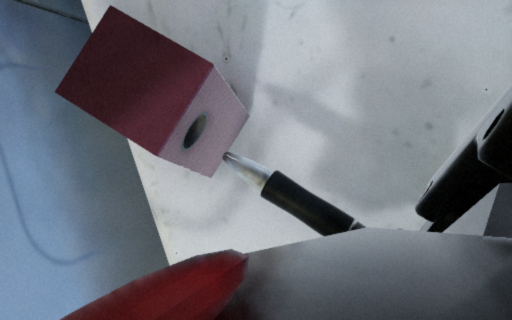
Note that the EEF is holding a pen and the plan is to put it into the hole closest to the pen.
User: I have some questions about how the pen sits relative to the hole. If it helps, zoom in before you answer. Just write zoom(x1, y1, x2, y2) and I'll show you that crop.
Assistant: zoom(140, 60, 330, 250)
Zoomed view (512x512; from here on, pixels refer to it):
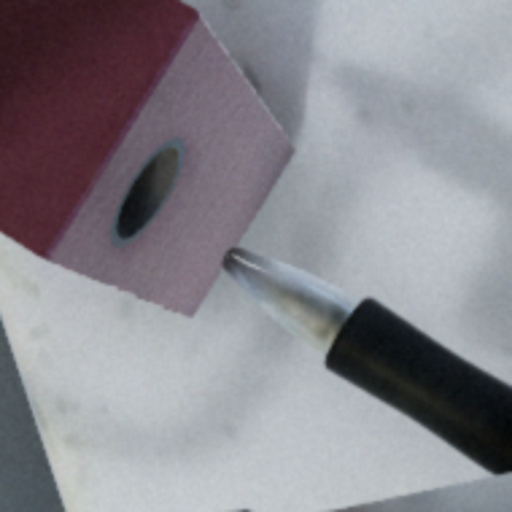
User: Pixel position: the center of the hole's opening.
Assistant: (148, 193)
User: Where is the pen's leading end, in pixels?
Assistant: (226, 255)
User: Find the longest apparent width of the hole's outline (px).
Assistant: 105
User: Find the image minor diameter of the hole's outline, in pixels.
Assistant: 34
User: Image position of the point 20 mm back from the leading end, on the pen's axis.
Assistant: (352, 333)
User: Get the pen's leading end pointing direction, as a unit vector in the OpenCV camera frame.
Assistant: [-0.84, -0.52, 0.18]
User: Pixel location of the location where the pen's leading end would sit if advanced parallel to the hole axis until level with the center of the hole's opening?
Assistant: (158, 213)
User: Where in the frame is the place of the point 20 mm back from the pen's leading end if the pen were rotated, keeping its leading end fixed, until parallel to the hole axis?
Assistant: (352, 332)
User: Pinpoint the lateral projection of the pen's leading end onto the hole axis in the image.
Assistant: (220, 237)
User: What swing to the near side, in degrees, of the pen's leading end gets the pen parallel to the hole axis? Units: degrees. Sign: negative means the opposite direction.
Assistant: 0
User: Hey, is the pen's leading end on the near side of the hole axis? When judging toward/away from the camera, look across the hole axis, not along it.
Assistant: No
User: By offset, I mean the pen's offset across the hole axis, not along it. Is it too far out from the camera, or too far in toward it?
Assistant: Too far out from the camera, 8 mm.
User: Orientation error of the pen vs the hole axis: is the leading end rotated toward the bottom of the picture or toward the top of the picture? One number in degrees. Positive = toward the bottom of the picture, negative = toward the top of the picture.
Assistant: 0
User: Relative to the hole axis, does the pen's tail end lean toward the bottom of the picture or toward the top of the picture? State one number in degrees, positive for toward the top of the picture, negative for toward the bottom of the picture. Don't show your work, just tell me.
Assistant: 0
